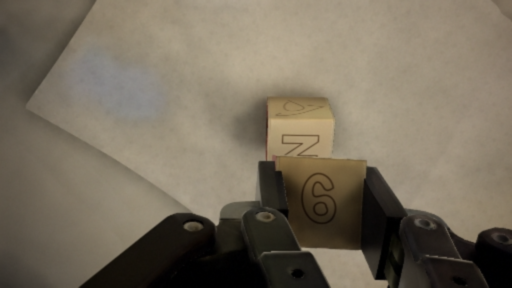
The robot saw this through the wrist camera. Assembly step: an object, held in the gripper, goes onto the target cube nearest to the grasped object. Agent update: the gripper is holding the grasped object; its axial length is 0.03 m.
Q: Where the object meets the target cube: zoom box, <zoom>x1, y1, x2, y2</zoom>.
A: <zoom>150, 38, 400, 288</zoom>
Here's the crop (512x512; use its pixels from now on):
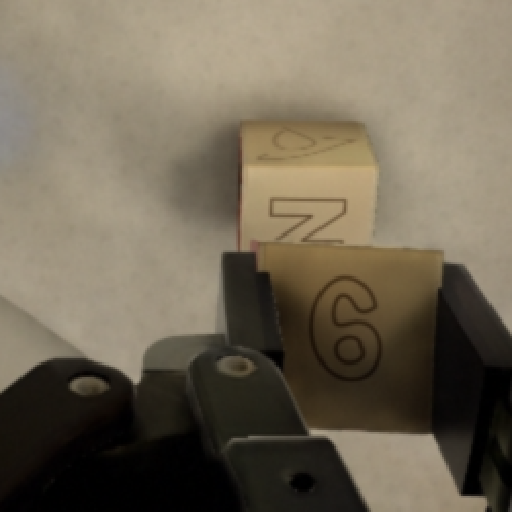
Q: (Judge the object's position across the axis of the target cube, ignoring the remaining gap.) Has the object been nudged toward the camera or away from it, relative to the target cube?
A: Away from it
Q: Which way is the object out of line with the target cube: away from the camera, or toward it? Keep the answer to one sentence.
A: It is out of line away from the camera.
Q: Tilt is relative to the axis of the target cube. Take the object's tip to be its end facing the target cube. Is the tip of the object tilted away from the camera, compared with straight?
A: Yes
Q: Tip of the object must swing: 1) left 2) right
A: 2
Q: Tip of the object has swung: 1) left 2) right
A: 1
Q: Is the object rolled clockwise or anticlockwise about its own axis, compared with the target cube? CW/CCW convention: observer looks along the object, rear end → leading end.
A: clockwise
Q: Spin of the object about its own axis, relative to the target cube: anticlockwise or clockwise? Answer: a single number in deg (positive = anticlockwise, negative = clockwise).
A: -2.1
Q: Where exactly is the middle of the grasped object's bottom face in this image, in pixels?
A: (324, 321)
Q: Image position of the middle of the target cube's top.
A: (307, 228)
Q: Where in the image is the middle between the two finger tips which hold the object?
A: (332, 306)
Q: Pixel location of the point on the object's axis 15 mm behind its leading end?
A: (334, 329)
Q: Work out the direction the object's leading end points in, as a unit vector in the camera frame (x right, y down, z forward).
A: [-0.01, 0.01, 1.00]
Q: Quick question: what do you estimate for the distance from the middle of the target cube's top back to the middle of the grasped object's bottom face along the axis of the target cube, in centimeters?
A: 3.5
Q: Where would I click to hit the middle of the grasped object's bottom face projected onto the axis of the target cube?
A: (321, 310)
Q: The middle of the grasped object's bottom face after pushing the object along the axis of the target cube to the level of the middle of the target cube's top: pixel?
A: (309, 237)
